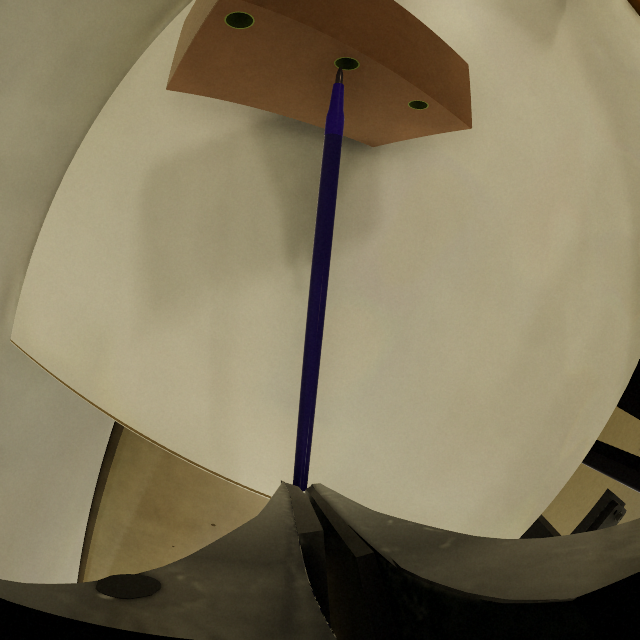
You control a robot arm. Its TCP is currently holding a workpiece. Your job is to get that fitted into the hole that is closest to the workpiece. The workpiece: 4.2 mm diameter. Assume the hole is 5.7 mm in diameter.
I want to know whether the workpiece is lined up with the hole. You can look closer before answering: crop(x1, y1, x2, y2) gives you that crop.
crop(270, 20, 420, 170)
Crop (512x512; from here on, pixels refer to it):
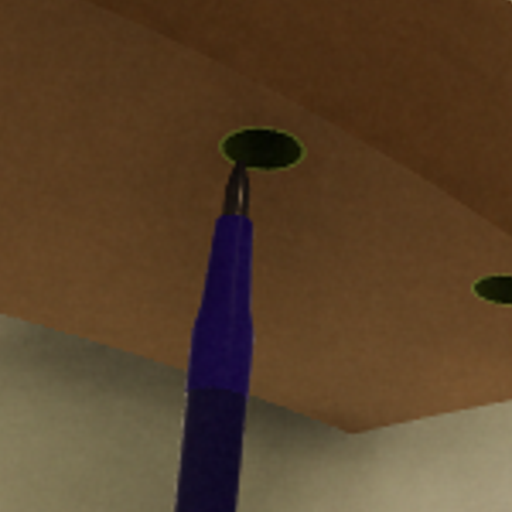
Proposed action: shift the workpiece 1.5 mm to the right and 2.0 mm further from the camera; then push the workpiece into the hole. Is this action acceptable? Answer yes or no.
Yes. It's already straight, so go ahead.
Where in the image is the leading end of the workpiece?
[240, 162]
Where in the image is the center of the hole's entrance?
[262, 149]
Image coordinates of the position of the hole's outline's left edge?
[222, 147]
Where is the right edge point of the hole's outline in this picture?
[302, 153]
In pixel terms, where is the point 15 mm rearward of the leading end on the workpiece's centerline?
[222, 339]
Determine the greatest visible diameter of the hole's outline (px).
80
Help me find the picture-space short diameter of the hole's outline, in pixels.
40
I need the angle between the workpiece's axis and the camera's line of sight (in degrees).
57
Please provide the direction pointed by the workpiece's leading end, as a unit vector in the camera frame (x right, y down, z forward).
[0.10, -0.97, -0.20]
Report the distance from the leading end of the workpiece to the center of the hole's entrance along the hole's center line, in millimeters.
2.7
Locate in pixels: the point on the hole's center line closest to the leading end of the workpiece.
[260, 177]
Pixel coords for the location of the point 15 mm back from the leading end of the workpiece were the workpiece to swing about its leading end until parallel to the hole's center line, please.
[227, 339]
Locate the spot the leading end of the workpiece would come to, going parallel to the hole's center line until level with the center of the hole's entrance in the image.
[242, 133]
